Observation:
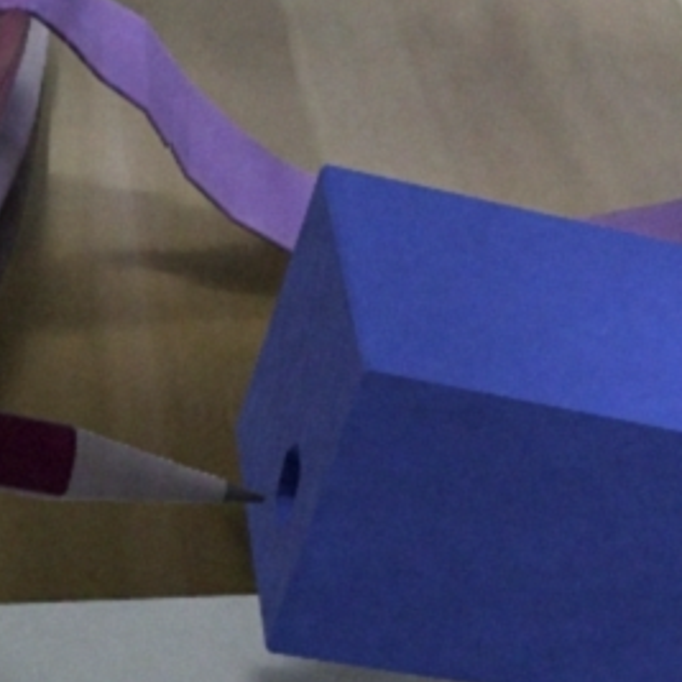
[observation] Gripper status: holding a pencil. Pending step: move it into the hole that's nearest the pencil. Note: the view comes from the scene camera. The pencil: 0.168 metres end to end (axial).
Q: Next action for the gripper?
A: Shift the pencil 2 mm up in the image and 1 mm farther from the camera. Then guide it straight in.
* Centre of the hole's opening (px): (288, 484)
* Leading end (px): (263, 499)
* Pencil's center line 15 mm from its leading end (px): (125, 473)
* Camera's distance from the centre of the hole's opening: 25.7 cm
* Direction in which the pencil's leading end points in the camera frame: [0.92, 0.17, 0.36]
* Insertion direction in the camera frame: [0.93, 0.16, 0.34]
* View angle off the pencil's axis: 76°
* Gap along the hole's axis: 3 mm
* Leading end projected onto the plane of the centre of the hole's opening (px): (287, 503)
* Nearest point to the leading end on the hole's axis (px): (264, 480)
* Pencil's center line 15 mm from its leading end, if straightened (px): (124, 474)
